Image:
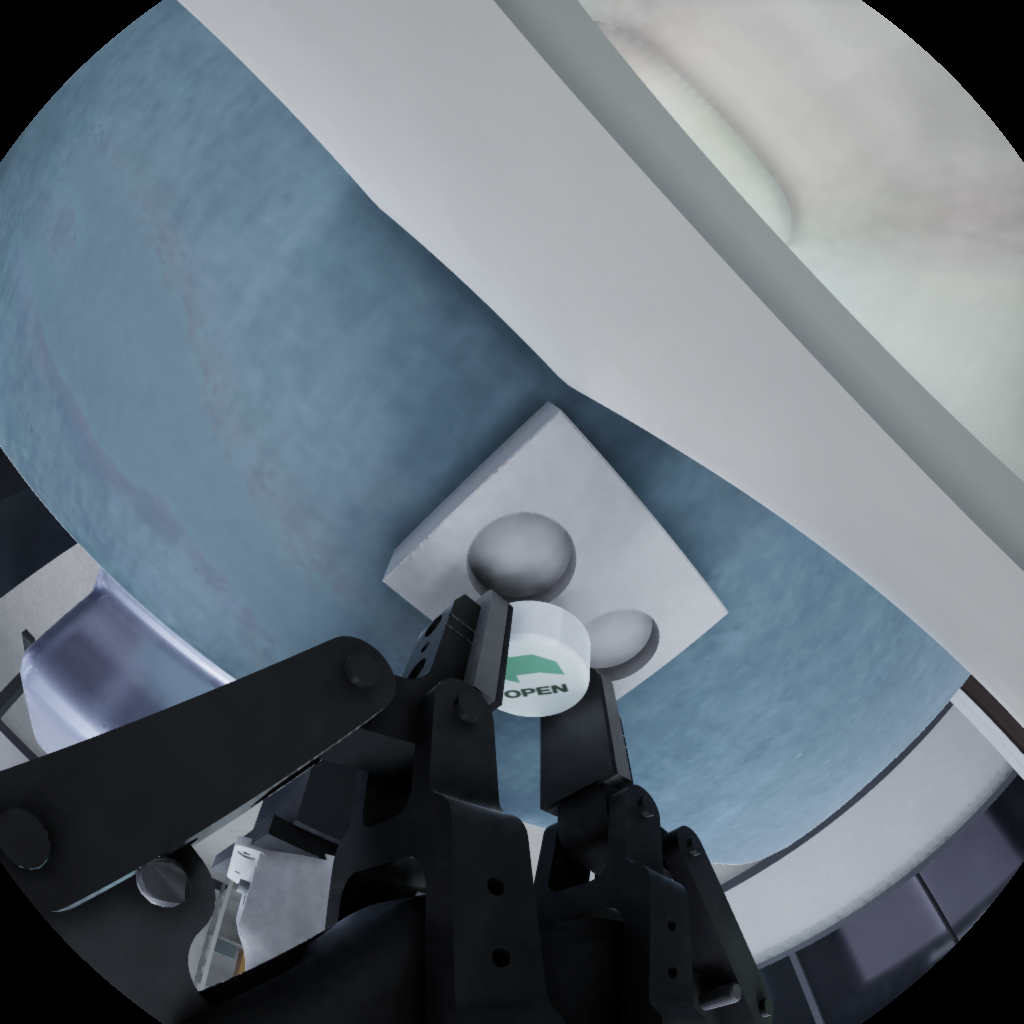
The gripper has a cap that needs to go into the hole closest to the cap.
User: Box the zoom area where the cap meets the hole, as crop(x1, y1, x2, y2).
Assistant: crop(400, 470, 660, 730)
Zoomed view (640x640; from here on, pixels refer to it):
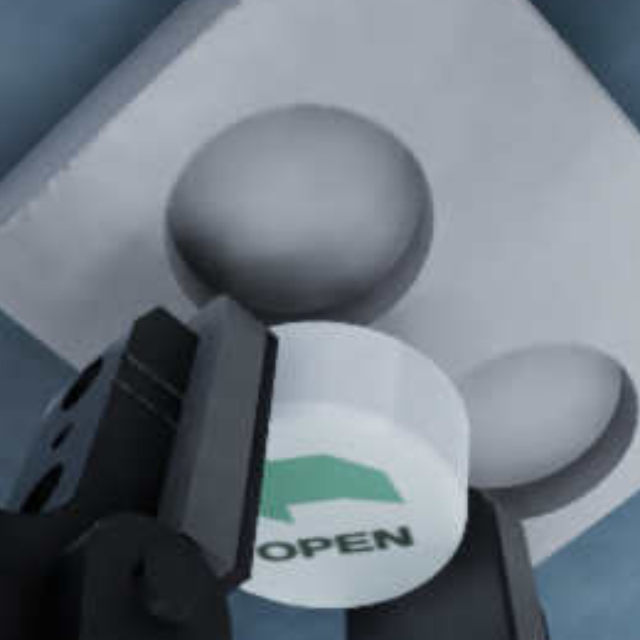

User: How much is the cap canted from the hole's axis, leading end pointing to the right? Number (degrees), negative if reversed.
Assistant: 13

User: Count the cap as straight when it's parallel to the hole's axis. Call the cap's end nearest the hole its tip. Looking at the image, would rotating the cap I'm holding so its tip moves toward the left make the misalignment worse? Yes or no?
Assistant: No

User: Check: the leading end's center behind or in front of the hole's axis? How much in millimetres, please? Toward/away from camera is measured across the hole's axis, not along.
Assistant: 12 mm behind

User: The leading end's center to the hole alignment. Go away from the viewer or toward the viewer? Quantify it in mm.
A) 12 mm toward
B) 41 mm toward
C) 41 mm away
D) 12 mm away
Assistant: A

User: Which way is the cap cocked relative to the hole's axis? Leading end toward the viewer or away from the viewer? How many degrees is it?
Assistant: 2° toward

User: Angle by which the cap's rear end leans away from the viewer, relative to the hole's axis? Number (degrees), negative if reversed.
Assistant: 2

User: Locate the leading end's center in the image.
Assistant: [326, 432]

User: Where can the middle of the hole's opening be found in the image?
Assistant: [300, 231]

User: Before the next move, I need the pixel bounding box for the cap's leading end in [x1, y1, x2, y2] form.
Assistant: [187, 320, 468, 526]

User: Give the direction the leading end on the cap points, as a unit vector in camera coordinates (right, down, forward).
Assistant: [0.14, -0.42, 0.90]

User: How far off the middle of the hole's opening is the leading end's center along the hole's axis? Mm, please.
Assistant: 26 mm

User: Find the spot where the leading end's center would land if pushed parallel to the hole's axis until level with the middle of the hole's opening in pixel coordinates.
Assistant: [304, 310]

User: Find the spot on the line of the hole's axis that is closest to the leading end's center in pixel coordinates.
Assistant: [323, 345]
